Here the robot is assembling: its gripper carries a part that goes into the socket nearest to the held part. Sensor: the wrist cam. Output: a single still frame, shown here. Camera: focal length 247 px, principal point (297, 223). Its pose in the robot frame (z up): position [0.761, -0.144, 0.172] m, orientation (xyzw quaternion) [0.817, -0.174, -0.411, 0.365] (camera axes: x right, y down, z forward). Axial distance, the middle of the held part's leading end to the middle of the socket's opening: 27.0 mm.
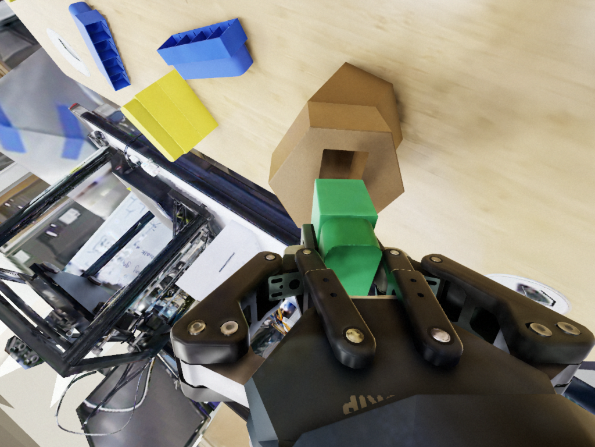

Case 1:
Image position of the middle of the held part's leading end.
(332, 217)
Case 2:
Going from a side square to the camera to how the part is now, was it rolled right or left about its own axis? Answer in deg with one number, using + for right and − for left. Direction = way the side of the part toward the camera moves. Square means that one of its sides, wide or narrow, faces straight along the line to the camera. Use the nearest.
16
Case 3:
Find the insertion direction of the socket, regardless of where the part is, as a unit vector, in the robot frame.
[-0.59, 0.15, -0.79]
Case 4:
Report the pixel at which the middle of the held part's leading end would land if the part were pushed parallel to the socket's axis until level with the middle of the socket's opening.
(329, 194)
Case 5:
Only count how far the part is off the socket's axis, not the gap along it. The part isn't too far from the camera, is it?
Yes, it is.
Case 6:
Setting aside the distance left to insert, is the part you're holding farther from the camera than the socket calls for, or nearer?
Farther
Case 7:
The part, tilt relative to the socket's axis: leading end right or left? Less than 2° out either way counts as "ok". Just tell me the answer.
ok
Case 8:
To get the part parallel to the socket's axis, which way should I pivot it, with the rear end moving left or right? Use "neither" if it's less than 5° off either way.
neither
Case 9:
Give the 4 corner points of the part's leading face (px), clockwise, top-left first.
(315, 178), (363, 179), (347, 248), (308, 247)
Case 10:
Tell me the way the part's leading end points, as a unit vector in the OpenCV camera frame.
[-0.01, -0.64, 0.77]
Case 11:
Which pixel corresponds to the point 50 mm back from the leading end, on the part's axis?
(343, 272)
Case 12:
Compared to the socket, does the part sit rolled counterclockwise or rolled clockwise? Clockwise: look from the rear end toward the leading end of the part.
Counterclockwise
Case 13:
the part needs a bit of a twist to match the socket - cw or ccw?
cw
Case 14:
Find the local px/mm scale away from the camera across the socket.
1.0
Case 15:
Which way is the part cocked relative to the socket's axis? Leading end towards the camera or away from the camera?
Away
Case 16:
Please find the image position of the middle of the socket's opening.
(337, 188)
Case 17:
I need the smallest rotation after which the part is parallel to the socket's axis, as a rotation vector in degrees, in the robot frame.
[2, -3, -2]
